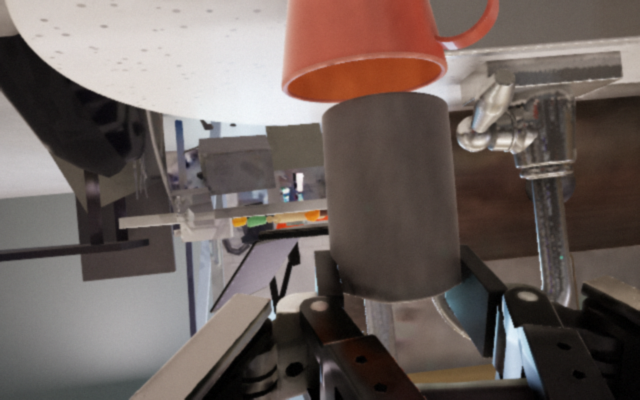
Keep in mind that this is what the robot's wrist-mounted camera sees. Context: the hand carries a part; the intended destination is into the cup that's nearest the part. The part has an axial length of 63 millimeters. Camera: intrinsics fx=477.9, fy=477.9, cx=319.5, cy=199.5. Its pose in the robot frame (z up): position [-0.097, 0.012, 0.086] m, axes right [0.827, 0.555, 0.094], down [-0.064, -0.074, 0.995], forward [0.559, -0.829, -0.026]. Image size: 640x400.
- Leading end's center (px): (383, 112)
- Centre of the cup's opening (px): (363, 83)
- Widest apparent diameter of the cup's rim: 154 px
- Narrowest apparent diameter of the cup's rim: 40 px
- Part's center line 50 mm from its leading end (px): (395, 258)
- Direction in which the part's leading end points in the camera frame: [-0.06, -0.99, 0.13]
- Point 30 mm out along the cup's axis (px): (371, 167)
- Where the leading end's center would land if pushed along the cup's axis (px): (380, 78)
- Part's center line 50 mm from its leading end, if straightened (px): (397, 257)
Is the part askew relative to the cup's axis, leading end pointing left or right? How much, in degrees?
Right, 1 degree
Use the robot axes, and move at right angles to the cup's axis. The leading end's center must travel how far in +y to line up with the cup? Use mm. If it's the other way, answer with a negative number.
-6.4
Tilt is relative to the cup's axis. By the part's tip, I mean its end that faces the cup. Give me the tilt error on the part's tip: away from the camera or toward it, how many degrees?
Away from the camera, 6°
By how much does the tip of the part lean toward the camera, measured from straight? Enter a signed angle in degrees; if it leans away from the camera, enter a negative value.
-6°
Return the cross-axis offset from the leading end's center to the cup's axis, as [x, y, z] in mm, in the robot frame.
[-2.2, -6.4, 0.0]
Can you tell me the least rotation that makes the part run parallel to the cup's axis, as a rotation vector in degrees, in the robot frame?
[4, 5, 0]
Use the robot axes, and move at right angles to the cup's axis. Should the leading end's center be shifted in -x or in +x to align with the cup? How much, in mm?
-x, 2.2 mm
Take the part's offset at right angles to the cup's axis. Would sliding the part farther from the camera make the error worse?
No
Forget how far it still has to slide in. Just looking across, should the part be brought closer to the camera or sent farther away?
farther away
